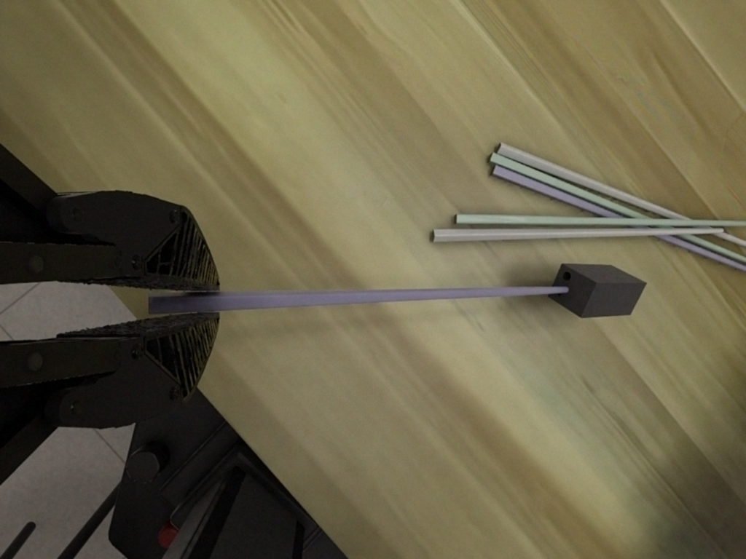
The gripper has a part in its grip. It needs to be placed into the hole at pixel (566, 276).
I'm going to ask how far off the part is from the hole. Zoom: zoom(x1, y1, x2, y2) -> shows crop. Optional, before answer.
zoom(490, 240, 590, 340)
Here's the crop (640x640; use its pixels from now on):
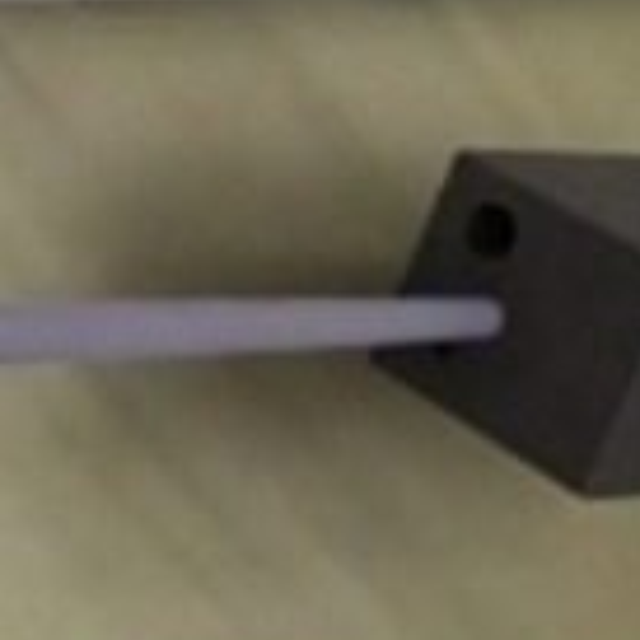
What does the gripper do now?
Tilt the part's back end 3.5 degrees closer to the camera, pivoting on its leading end. Move the part 9 mm up in the image. Then push it straight in.
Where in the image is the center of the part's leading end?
(490, 317)
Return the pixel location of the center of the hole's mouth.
(490, 231)
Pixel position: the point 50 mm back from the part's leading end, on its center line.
(111, 330)
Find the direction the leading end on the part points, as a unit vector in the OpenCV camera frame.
[0.90, -0.01, 0.44]
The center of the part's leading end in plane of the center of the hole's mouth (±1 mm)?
yes
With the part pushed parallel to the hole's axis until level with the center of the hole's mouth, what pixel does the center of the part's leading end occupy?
(491, 317)
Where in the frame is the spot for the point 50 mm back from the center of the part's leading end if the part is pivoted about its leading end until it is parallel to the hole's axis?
(136, 322)
